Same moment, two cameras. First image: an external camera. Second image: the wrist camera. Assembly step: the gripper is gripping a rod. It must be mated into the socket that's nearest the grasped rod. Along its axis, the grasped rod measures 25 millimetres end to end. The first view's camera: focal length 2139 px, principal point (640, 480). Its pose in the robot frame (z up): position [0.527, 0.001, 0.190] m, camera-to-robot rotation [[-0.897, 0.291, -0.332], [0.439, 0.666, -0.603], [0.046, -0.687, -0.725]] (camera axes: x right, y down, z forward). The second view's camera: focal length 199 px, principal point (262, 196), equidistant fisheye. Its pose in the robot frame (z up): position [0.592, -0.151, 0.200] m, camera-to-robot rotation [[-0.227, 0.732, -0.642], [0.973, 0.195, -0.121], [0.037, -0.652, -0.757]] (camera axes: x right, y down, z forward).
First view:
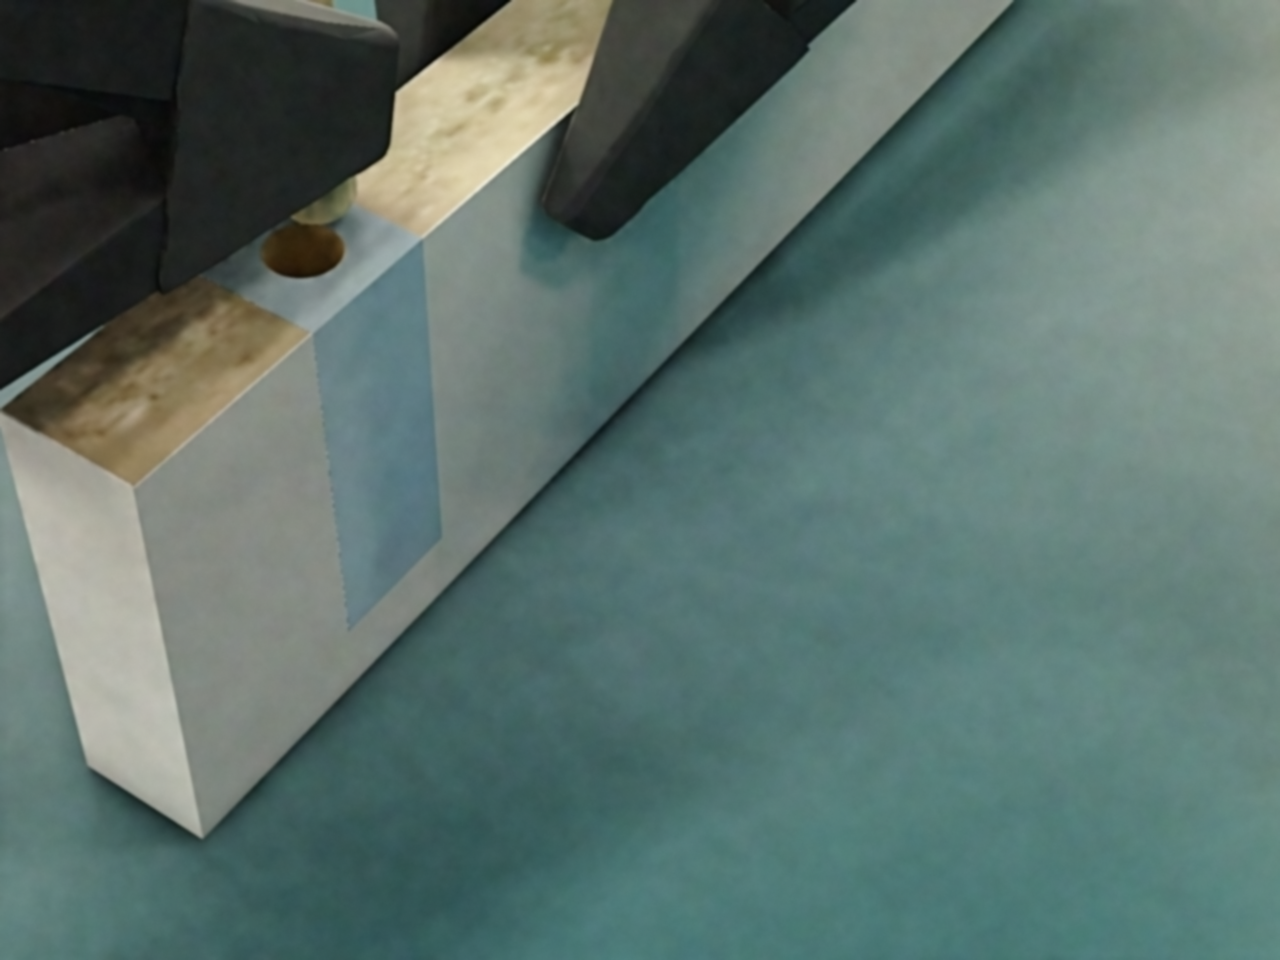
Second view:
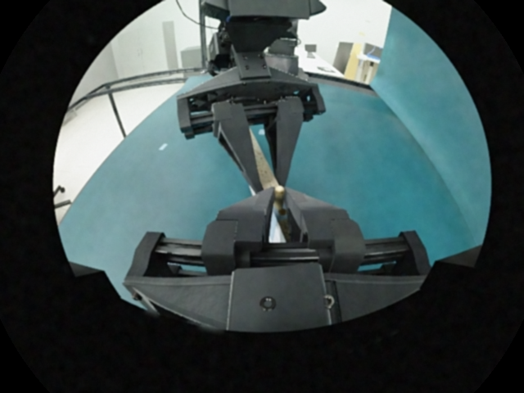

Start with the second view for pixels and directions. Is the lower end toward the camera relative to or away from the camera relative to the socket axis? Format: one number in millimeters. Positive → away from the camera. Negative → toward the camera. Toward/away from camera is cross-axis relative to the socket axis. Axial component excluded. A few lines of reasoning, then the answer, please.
The second view: lower end at (278, 207), socket at (282, 211)
The first view: lower end at (318, 204), socket at (303, 250)
Let g be the gap along the axis, d the offset away from the second view's camera, and s the offset to the right in the second view
s ≈ -4.1 mm
In the second view it looks 3.5 mm out along the axis: 0.6 g + 0.8 d + 0.01 s = 3.5
In the first view it looks 1.9 mm across the axis (right is positive): 0.95 d + 0.31 s = 1.9
Solving: g = 1.5 mm, d = 3.3 mm
So: 3.3

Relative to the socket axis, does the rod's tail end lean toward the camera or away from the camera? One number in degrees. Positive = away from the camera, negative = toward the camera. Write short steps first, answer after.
If it were straight, the rod would be seen about 38° from end-on
It's seen about 37° from end-on
Its tail end leans 38 - 37 = 1° toward the camera, so its lower end points away from the camera
So: -1
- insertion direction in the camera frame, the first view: [-0.05, 0.69, 0.73]
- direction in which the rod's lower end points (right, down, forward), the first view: [0.02, 0.72, 0.69]
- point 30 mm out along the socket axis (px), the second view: (286, 189)
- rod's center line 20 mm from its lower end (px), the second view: (279, 192)
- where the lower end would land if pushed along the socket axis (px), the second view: (278, 208)
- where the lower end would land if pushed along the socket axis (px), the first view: (319, 216)
